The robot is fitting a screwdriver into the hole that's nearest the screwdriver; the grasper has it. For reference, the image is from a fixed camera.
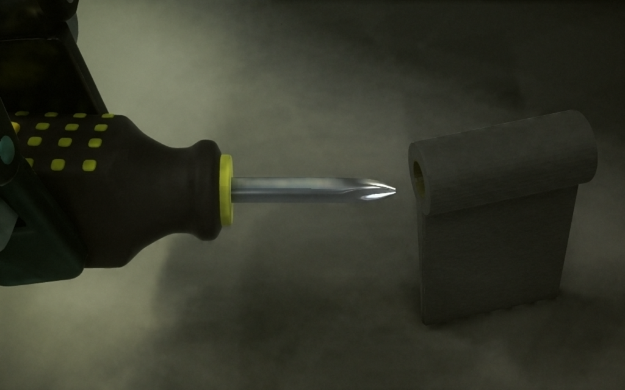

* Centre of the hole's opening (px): (418, 179)
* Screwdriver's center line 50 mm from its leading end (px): (183, 189)
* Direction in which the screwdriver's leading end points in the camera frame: [1.00, 0.01, 0.06]
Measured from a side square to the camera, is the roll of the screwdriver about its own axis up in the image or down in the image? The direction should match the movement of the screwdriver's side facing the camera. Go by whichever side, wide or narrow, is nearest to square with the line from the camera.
Down
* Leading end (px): (395, 191)
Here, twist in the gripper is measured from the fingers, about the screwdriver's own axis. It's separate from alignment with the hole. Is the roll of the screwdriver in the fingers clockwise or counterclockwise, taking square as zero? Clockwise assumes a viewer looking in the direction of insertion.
Counterclockwise
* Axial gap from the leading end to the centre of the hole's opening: 6.1 mm
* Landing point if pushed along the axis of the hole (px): (419, 186)
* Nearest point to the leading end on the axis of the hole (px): (394, 184)
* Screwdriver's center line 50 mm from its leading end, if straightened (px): (187, 233)
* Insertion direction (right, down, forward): [0.98, -0.20, 0.07]
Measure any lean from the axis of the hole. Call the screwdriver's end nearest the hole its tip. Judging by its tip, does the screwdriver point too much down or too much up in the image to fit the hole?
down
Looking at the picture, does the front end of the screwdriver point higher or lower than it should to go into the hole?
lower
